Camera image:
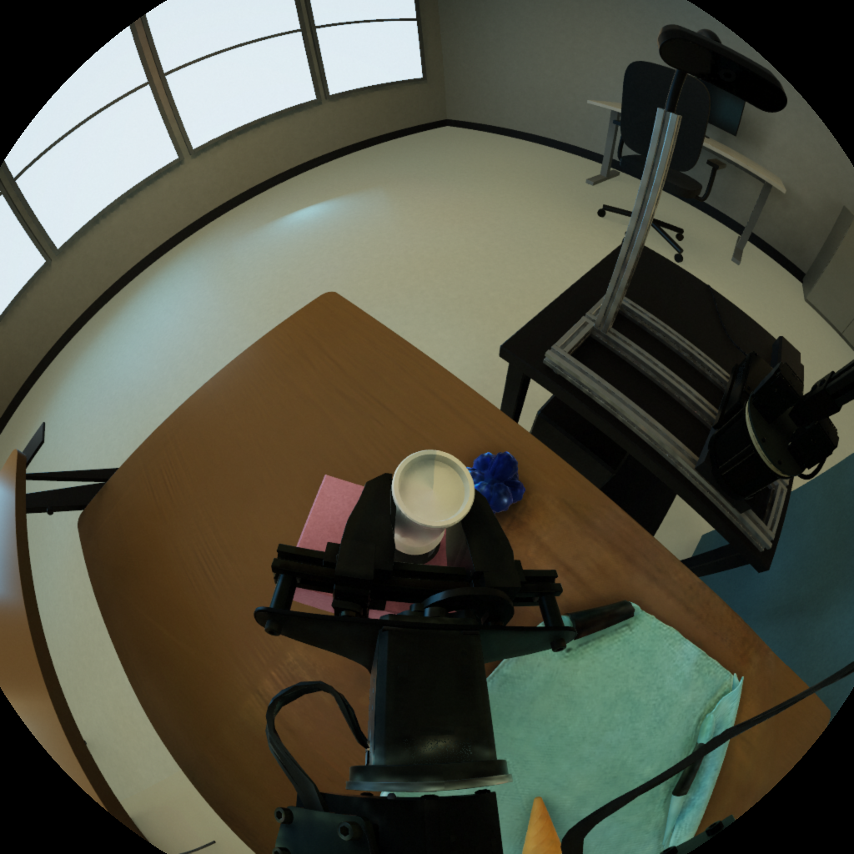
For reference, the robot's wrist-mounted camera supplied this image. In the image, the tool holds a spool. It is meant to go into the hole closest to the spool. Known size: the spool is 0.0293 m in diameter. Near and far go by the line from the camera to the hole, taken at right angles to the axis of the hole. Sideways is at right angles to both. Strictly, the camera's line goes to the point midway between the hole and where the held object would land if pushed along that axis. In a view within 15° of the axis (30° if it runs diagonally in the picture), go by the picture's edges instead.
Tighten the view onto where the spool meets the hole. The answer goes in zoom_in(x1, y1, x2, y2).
zoom_in(310, 390, 530, 610)
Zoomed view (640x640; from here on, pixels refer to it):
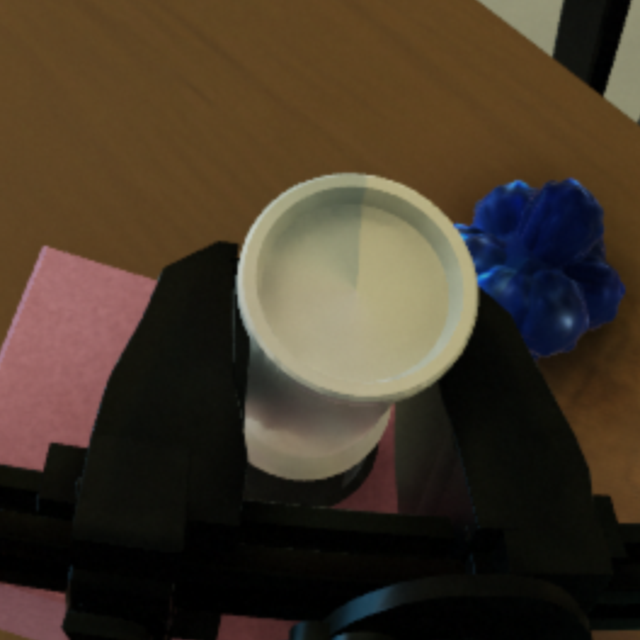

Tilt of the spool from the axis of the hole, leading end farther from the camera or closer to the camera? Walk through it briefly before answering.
Leading end at (301, 392)
30 mm back along its center line: (333, 334)
If it were straight, that would be at (354, 289)
The difference has a component of 45.2 px closer to the camera
At about 5.75 px/mm, that's 45.2 / 5.75 = 7.9 mm
Its back end leans asin(7.9 / 30) = 15° that way, so its leading end points farther from the camera
So: Farther

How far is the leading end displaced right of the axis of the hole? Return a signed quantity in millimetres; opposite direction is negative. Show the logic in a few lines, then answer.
Leading end at (301, 392), hole at (284, 422)
Gap along the axis ≈ 10.2 mm
Pushed straight in, it lands at (286, 420)
Its miss has a component of 1.5 px right
Scale that way ≈ 5.88 px/mm
Offset = 1.5 / 5.88 = 0.3 mm
So: 0.3

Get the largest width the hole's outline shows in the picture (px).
177 px

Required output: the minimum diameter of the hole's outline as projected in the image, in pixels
150 px

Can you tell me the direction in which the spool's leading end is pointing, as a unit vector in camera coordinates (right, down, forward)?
[-0.18, 0.52, 0.84]

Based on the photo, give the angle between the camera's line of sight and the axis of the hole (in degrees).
31°

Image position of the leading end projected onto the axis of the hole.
(299, 394)

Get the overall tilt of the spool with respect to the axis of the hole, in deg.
15°
